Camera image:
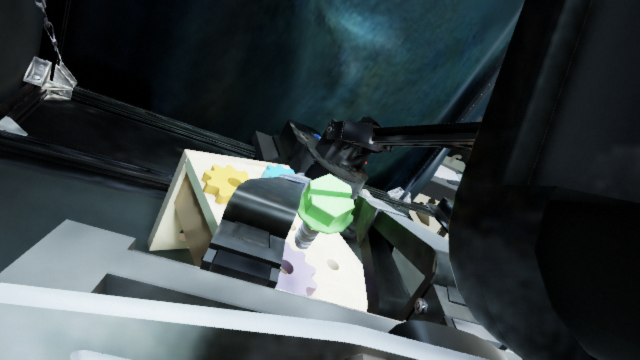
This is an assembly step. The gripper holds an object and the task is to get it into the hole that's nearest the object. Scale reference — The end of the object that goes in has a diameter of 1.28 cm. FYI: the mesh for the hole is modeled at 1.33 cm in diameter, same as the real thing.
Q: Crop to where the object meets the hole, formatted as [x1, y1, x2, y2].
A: [230, 170, 350, 290]
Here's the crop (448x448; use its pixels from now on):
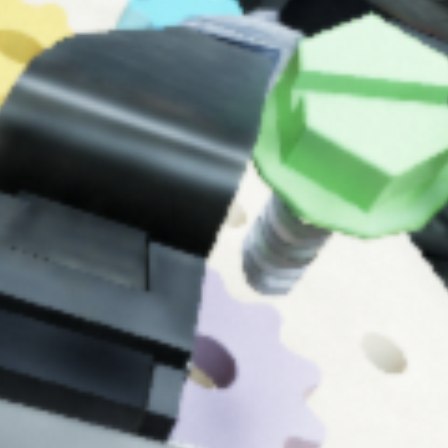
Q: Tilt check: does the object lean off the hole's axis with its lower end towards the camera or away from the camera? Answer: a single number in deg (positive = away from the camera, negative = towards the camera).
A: 26
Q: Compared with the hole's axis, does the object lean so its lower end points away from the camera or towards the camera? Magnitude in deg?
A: away, 26°
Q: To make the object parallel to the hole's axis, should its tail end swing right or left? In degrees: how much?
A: 0°
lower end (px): [269, 269]
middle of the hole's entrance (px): [206, 360]
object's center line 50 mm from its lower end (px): [363, 127]
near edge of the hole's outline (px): [192, 380]
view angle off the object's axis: 30°
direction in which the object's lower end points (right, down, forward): [-0.32, 0.57, 0.75]
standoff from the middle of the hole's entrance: 25.5 mm
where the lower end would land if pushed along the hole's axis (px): [207, 362]
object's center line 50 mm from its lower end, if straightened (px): [412, 56]
